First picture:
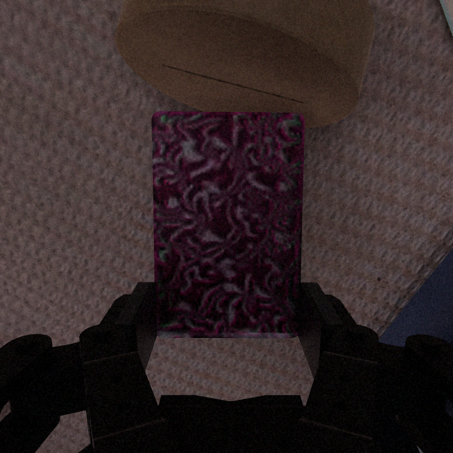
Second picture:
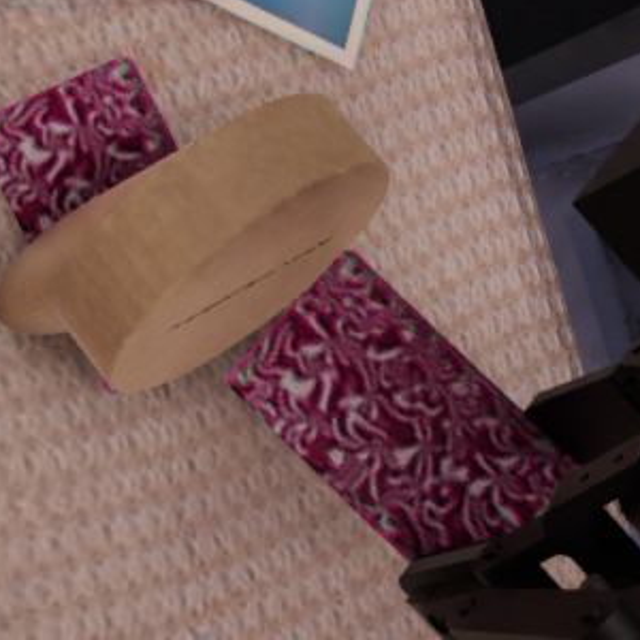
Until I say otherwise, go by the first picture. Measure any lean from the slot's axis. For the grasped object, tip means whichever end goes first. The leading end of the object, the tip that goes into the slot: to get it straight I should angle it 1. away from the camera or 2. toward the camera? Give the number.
1
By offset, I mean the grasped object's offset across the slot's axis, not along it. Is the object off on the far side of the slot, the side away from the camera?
No
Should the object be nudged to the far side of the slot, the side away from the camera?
Yes
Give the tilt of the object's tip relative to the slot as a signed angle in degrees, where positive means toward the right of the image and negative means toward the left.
-14°
